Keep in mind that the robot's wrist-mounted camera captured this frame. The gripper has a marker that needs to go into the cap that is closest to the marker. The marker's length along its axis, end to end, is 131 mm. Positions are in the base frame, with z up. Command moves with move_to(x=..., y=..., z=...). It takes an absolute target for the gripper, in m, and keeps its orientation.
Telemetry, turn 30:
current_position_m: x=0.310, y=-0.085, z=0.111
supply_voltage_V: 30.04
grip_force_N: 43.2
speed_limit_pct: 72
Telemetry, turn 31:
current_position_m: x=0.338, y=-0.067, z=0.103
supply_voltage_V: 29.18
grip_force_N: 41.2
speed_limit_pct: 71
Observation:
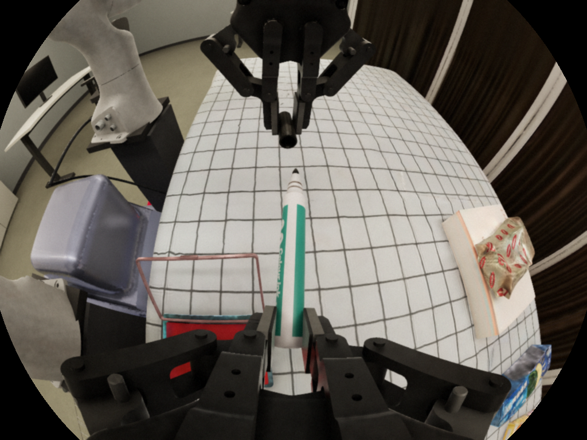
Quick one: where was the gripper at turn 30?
x=0.310, y=-0.085, z=0.111
